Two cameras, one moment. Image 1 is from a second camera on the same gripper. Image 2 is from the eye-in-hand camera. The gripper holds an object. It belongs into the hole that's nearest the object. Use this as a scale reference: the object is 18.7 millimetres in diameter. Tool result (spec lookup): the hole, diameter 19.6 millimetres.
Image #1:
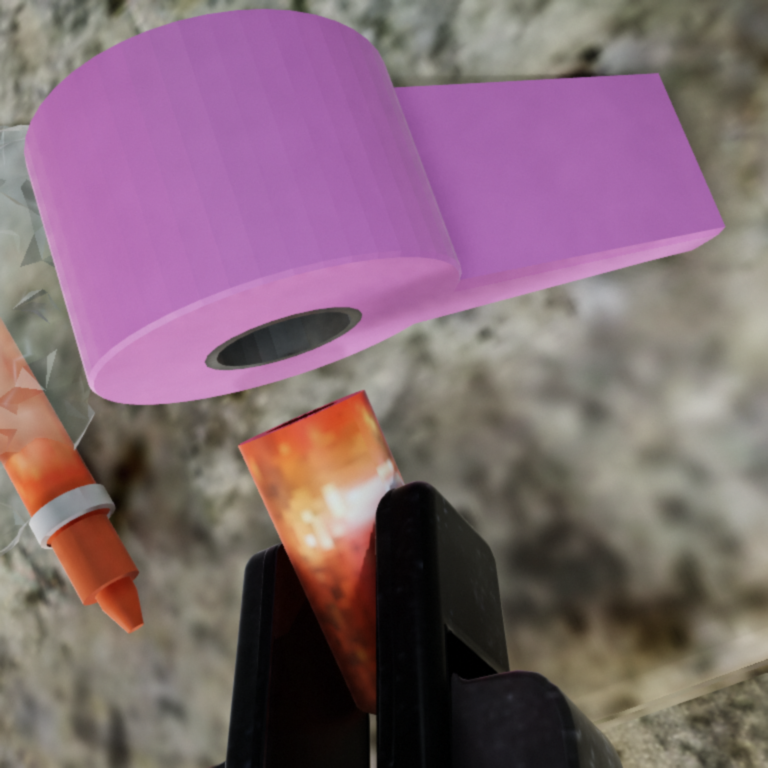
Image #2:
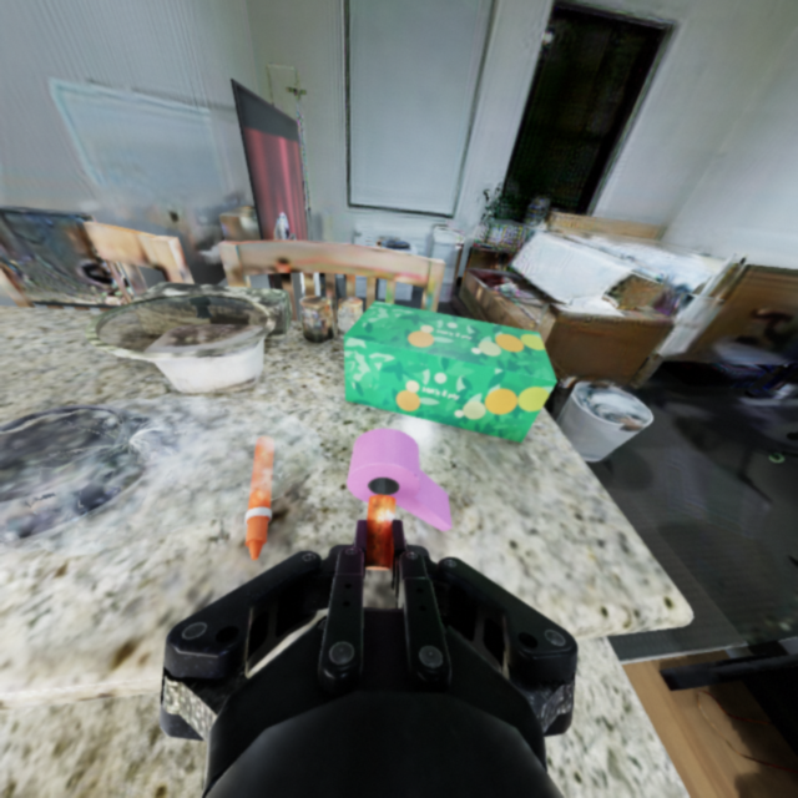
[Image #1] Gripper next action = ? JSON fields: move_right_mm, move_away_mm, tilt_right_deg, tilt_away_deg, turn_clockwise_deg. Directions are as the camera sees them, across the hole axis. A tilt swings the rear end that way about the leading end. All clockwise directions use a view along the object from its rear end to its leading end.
{"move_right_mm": 1.1, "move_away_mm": 1.6, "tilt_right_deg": -6, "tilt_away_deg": -10, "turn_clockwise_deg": 0}
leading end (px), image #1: [301, 417]
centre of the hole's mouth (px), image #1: [285, 340]
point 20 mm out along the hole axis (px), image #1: [329, 475]
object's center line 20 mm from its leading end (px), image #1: [360, 550]
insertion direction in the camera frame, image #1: [-0.33, -0.93, 0.15]
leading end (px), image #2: [382, 499]
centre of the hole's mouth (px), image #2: [383, 486]
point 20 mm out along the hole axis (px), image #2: [381, 513]
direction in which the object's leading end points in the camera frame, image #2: [0.04, -0.78, 0.62]
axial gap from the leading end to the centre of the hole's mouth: 11 mm
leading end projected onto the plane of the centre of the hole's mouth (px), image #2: [383, 485]
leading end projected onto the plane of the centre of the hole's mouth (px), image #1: [276, 340]
